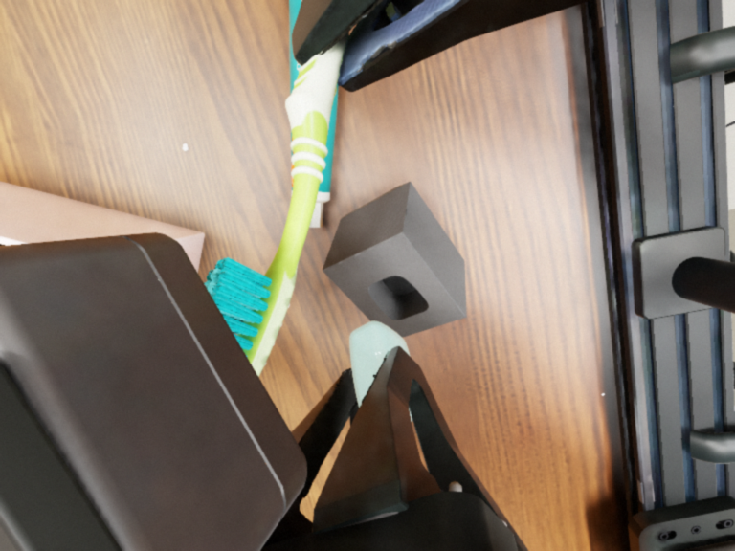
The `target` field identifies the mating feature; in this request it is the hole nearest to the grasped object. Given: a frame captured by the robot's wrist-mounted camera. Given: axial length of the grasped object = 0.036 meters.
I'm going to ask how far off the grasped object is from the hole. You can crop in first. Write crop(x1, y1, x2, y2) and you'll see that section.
crop(310, 230, 490, 410)
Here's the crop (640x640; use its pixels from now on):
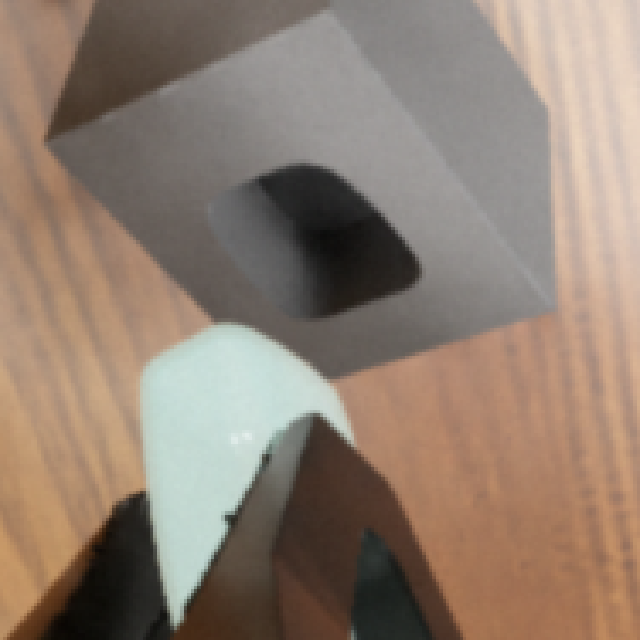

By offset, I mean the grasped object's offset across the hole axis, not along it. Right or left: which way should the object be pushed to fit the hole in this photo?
It should be pushed to the right.

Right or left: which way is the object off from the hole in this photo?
It's off to the left.

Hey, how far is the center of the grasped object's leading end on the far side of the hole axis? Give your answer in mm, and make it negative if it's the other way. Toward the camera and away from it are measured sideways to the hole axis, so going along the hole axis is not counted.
10.5

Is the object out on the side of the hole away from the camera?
Yes

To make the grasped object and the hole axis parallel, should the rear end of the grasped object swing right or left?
left

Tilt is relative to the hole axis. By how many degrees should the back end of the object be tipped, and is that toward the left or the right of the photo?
16°, toward the left.
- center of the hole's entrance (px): (310, 244)
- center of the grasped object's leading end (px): (234, 371)
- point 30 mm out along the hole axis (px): (279, 456)
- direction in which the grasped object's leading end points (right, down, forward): [-0.12, -0.71, 0.69]
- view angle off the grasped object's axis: 55°
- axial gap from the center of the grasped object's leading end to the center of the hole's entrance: 12.0 mm
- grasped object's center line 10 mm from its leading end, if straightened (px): (221, 441)
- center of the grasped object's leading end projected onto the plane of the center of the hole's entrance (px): (247, 294)
